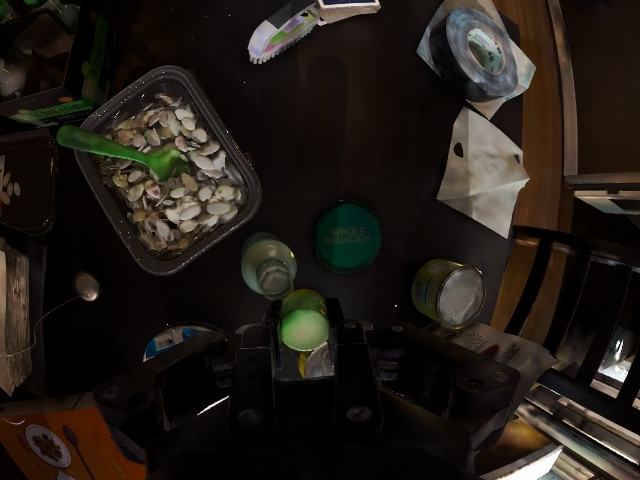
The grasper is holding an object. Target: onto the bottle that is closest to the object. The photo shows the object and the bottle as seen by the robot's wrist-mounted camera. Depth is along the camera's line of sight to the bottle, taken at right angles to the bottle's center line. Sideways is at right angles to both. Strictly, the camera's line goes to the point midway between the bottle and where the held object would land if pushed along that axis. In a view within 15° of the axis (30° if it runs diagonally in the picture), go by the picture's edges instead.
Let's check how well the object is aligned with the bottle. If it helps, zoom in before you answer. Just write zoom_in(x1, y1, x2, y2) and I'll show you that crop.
zoom_in(240, 250, 350, 360)
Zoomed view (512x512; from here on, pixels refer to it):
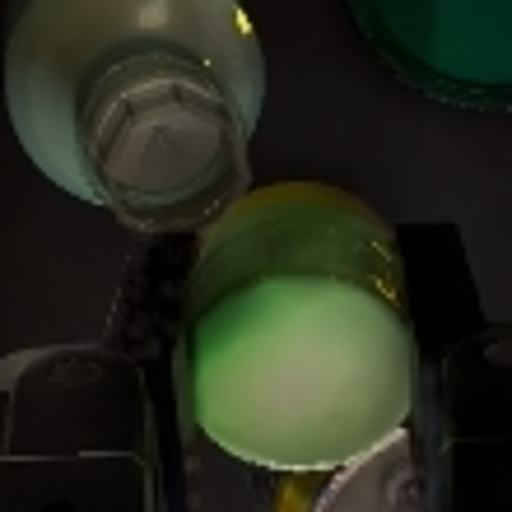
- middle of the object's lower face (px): [297, 300]
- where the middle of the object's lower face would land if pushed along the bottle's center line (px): [245, 213]

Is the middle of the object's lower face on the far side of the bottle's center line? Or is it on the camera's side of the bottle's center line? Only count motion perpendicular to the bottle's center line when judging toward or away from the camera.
far side

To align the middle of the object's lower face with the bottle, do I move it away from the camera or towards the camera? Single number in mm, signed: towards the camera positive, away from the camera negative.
10

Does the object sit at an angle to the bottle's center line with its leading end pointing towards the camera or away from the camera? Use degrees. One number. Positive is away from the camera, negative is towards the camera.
-1.4
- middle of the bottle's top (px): [177, 174]

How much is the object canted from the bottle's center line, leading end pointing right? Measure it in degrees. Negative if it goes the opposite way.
12.1

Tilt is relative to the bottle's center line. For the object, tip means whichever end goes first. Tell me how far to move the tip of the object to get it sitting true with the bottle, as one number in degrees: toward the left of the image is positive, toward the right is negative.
12.1°

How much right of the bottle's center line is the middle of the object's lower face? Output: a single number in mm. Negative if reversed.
6

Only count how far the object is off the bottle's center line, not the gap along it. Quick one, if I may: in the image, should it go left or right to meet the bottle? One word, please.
left
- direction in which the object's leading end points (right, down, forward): [-0.07, -0.21, 0.97]
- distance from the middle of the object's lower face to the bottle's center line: 11 mm
